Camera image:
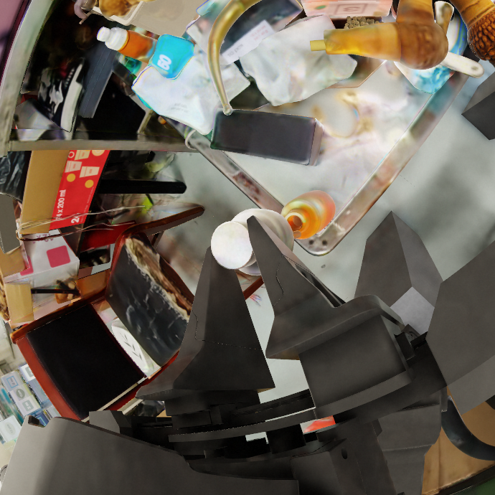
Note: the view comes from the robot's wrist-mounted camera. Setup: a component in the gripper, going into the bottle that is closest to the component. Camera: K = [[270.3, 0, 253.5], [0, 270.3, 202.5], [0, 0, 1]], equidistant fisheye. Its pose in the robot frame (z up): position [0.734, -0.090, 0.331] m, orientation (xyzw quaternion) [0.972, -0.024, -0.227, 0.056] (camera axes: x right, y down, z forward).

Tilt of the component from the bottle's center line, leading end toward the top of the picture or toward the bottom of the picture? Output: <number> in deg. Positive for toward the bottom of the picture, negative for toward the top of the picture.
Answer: 11
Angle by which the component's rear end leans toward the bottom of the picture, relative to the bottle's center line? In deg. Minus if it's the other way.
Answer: -11
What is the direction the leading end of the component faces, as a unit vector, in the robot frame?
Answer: [-0.05, -0.19, -0.98]
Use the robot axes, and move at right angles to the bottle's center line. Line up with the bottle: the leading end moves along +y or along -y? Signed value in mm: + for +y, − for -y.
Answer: 9.4
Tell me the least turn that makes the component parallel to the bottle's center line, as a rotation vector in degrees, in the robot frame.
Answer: [11, -3, 0]
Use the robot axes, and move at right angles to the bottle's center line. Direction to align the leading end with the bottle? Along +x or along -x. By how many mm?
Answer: -x, 4.5 mm
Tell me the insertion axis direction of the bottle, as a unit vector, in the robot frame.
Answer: [0.00, 0.00, -1.00]
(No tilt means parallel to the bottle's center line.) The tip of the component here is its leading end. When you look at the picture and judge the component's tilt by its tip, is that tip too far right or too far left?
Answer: The tip is too far left.
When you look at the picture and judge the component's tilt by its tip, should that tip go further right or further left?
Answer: The tip should go further right.
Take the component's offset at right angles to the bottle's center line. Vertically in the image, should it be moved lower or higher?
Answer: Higher
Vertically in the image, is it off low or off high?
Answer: Low
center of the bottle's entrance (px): (294, 223)
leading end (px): (297, 234)
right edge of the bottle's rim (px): (301, 223)
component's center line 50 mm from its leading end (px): (281, 236)
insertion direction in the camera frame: [0.44, -0.12, 0.89]
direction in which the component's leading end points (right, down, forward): [0.40, 0.07, 0.91]
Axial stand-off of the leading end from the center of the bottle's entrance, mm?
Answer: Can't tell exactly at this size: roughly 0 to 22 mm. A closer look would settle it.
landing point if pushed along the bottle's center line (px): (299, 233)
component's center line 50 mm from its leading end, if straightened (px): (278, 249)
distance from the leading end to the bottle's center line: 10.4 mm
